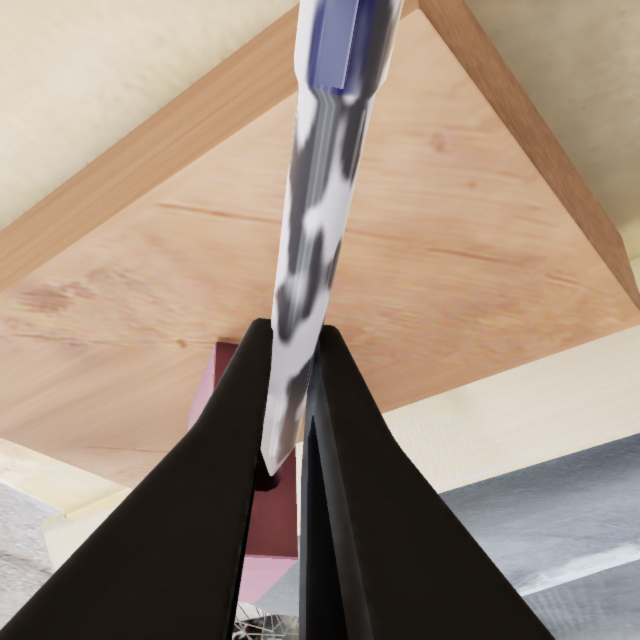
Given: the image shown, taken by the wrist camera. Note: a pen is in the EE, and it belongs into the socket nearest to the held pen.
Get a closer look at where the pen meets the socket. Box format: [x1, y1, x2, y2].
[150, 410, 360, 620]
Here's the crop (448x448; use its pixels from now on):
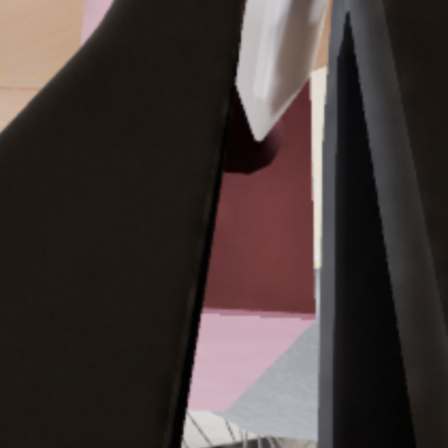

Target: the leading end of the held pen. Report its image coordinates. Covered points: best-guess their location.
(259, 136)

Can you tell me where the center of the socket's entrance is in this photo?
(238, 129)

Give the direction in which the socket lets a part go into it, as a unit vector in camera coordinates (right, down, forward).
[-0.31, 0.55, 0.78]

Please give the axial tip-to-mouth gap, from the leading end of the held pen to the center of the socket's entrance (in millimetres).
15.1

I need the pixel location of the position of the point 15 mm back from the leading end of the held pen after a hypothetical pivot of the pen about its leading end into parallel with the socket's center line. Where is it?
(299, 75)

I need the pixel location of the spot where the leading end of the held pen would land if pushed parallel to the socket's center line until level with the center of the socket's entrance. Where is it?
(223, 189)

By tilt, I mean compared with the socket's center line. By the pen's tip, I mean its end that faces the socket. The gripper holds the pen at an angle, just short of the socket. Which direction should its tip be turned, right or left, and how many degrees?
Left, 10 degrees

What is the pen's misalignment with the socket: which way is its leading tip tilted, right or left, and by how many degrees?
Right, 10 degrees

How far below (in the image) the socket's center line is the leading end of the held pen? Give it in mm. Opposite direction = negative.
7.2

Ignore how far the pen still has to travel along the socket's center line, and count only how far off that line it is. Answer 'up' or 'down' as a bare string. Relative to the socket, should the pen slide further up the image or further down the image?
up

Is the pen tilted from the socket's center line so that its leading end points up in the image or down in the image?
Down

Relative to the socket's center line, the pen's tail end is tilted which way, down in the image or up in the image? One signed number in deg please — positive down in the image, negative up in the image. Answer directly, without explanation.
-4
